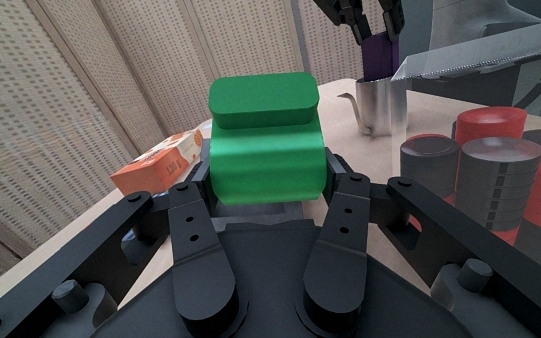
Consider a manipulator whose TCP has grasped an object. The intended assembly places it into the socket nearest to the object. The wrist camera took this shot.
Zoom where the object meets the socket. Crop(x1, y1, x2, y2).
crop(160, 60, 360, 260)
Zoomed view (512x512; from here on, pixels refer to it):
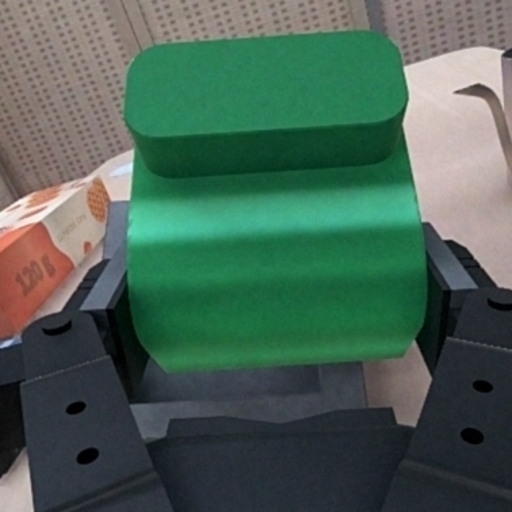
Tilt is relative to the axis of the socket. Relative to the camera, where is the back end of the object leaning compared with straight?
Toward the camera
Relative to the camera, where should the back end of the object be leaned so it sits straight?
Away from the camera
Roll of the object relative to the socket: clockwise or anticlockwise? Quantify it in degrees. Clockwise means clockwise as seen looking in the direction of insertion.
0°
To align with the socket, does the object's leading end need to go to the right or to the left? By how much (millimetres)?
left, 19.1 mm
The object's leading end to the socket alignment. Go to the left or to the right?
left
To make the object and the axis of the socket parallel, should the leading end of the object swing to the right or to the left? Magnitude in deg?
left, 2°
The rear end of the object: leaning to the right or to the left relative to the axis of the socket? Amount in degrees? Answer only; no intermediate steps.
left, 2°
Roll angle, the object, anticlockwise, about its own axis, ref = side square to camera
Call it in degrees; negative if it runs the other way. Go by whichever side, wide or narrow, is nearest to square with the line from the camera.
-2
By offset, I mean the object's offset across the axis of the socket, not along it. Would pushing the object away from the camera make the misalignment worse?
No
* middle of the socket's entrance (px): (223, 308)
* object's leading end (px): (278, 259)
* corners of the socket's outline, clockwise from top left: (138, 236), (307, 226), (324, 392), (124, 405)
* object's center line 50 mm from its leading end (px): (267, 143)
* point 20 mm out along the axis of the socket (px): (217, 280)
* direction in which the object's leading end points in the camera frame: [0.03, 0.43, 0.90]
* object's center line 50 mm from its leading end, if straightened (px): (274, 132)
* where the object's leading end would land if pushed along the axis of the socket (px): (280, 312)
